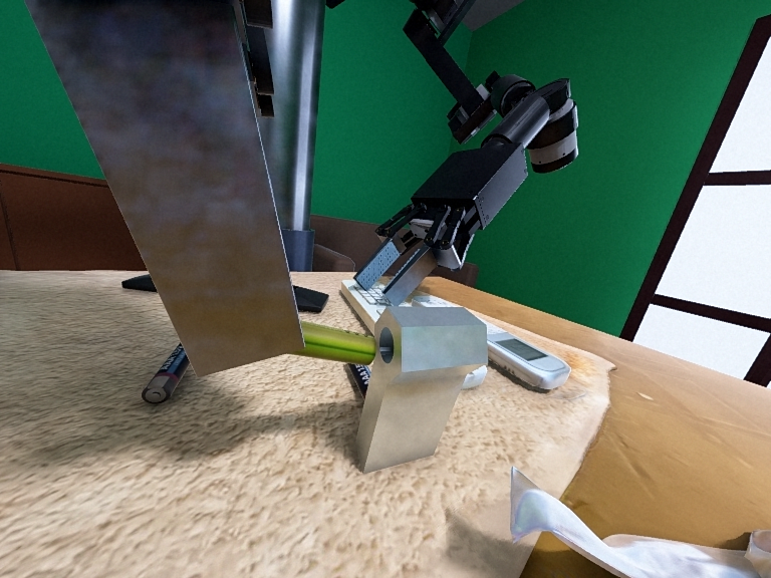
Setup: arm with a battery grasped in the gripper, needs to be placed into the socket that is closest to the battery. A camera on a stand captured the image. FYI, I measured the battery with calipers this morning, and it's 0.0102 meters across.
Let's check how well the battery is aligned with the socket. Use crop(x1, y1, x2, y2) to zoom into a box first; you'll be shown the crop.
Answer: crop(280, 280, 410, 410)
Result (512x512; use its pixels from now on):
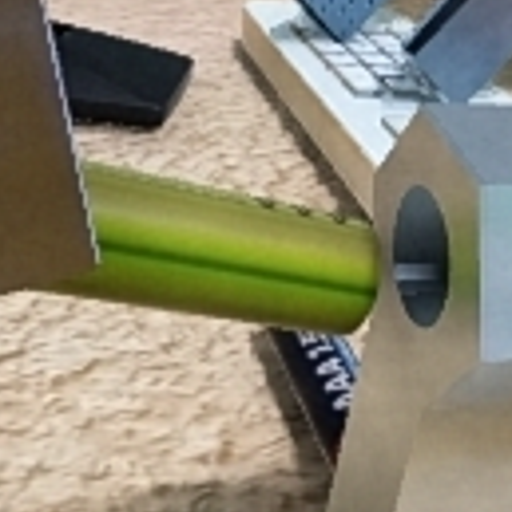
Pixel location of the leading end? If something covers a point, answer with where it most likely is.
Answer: (356, 278)
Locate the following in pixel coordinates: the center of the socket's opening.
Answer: (419, 255)
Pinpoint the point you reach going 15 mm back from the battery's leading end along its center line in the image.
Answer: (195, 248)
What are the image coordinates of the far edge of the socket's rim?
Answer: (393, 258)
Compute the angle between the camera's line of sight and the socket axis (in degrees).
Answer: 66
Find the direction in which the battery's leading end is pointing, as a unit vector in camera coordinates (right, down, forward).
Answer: [0.84, 0.28, 0.46]
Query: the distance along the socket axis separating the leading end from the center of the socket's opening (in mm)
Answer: 2.5
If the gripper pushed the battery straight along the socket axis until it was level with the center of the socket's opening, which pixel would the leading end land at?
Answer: (383, 276)
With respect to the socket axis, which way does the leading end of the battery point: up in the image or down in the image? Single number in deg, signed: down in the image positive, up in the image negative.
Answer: 12
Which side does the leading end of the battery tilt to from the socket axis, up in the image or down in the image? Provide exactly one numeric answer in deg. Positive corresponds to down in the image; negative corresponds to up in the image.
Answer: 12
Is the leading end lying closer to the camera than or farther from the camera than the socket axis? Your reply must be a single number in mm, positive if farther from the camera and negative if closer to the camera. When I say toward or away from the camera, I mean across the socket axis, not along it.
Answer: 8.3
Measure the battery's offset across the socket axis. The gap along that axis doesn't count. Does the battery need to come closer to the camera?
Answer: Yes.
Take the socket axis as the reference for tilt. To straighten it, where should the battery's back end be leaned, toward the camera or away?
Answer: It should be leaned away from the camera.
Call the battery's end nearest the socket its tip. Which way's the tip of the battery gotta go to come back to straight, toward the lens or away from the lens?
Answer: Toward
